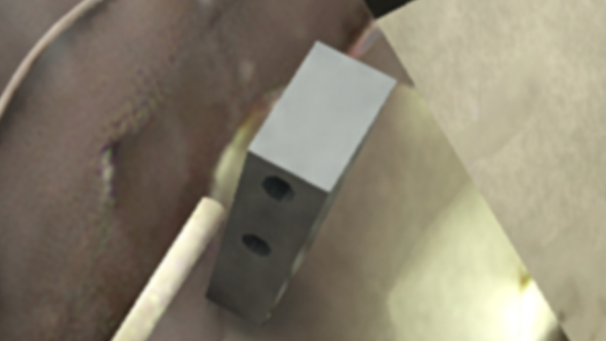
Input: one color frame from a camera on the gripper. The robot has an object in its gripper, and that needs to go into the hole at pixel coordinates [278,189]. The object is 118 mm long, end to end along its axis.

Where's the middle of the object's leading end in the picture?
[214, 206]
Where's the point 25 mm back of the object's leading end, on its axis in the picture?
[146, 313]
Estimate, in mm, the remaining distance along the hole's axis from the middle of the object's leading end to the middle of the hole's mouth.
14.0 mm
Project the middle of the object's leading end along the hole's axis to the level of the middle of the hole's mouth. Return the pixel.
[249, 152]
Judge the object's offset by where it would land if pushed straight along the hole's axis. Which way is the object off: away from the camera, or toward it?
toward
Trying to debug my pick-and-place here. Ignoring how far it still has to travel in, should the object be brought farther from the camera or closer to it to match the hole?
Farther
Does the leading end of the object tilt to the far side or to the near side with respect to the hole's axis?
Near side
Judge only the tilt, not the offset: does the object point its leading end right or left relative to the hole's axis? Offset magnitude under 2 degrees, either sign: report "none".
none
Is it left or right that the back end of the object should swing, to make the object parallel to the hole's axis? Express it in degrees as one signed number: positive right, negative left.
0.0
